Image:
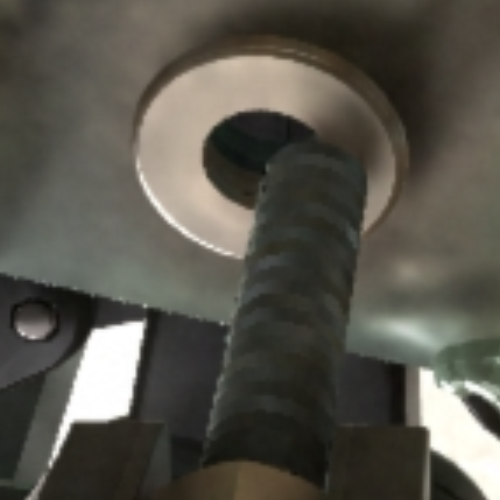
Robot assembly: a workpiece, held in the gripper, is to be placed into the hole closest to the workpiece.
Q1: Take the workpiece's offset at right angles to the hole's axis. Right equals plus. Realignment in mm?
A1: -4.4 mm

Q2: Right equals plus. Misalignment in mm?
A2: 4.4 mm
